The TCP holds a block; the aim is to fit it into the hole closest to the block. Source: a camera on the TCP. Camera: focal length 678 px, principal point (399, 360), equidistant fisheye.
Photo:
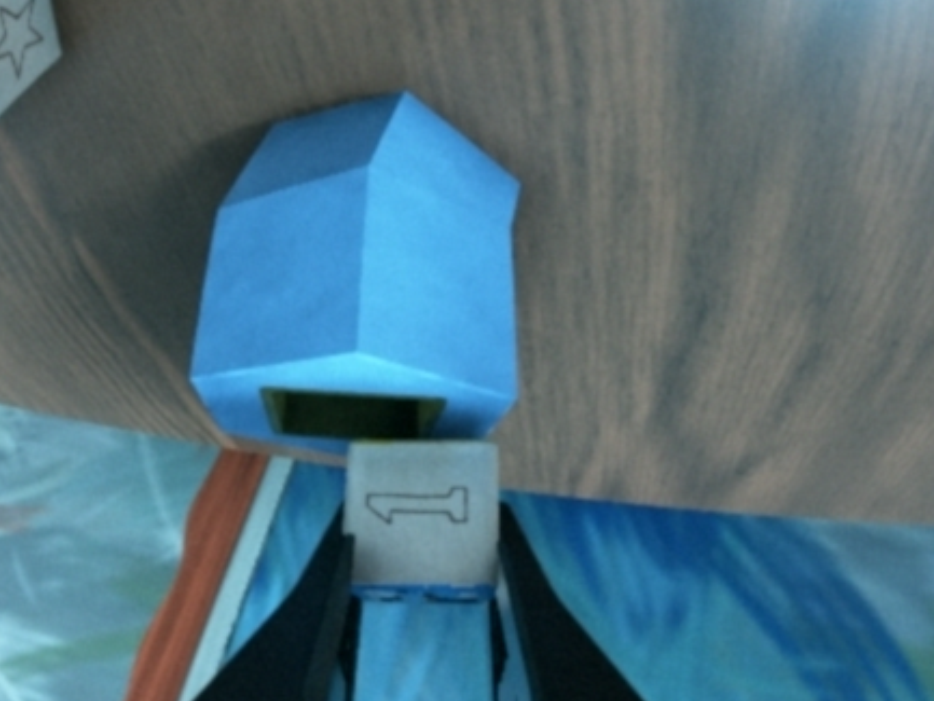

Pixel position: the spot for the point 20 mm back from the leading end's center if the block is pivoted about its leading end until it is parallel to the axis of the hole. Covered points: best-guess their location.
(425, 550)
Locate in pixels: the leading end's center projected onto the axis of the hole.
(349, 445)
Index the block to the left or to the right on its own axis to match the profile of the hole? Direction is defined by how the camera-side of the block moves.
Right
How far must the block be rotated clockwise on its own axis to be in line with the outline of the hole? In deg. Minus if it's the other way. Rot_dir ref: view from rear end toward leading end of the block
12.2
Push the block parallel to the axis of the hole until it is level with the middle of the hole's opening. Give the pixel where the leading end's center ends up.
(428, 436)
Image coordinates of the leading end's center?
(427, 461)
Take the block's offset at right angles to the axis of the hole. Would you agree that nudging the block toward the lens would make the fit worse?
No
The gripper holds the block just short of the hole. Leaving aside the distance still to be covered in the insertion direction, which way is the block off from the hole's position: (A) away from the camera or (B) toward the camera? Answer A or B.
A
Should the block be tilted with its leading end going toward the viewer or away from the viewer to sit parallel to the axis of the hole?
Toward
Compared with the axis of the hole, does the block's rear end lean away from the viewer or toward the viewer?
Toward
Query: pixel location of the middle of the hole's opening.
(351, 418)
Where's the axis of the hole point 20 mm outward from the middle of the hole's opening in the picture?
(346, 513)
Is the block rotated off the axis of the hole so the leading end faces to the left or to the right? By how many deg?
0.3° right
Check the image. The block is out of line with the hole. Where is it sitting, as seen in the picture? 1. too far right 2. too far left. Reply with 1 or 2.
1
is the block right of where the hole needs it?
yes
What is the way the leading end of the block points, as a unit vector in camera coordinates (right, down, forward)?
[0.04, -0.90, 0.43]
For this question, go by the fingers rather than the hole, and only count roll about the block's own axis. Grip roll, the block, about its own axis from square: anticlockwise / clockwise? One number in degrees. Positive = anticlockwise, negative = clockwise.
5.3
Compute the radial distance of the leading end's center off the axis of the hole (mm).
20
